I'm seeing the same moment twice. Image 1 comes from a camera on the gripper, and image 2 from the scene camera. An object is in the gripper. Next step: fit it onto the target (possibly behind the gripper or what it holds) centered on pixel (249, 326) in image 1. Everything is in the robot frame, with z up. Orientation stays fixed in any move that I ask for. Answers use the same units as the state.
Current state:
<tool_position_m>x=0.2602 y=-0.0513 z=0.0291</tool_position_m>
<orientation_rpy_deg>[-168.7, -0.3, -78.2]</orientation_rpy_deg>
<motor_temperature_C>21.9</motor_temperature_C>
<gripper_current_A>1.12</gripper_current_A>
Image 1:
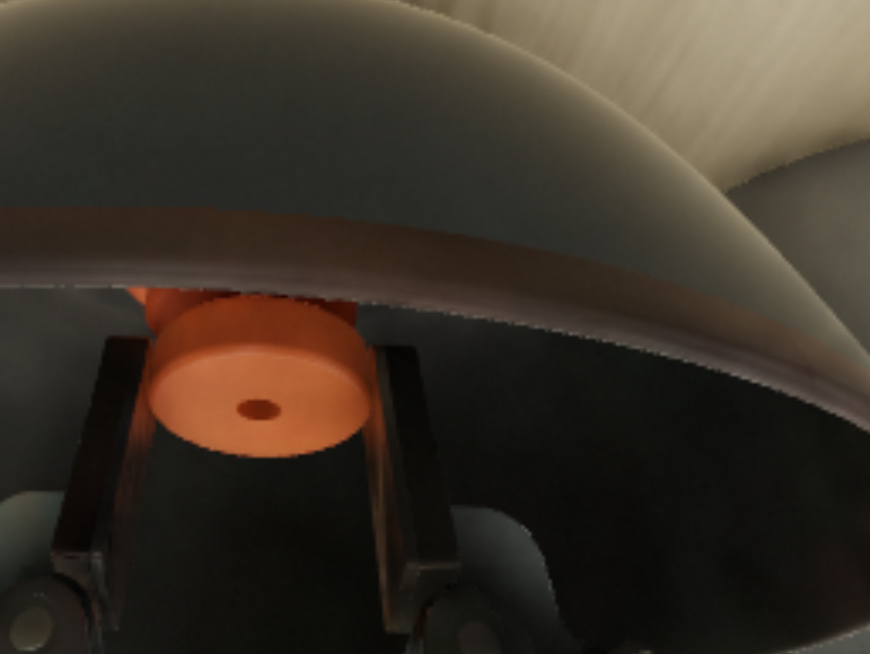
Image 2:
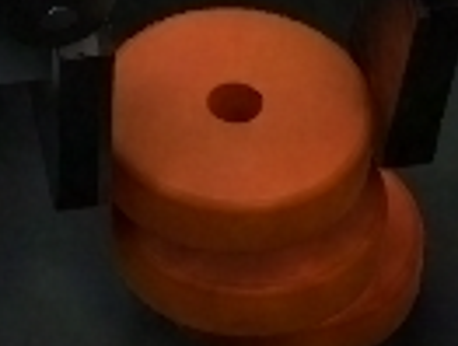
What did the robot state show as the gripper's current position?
x=0.2602 y=-0.0513 z=0.0291

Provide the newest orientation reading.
[-168.7, -0.3, -78.2]

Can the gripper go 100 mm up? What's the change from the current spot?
x=0.0000 y=0.0000 z=0.1000
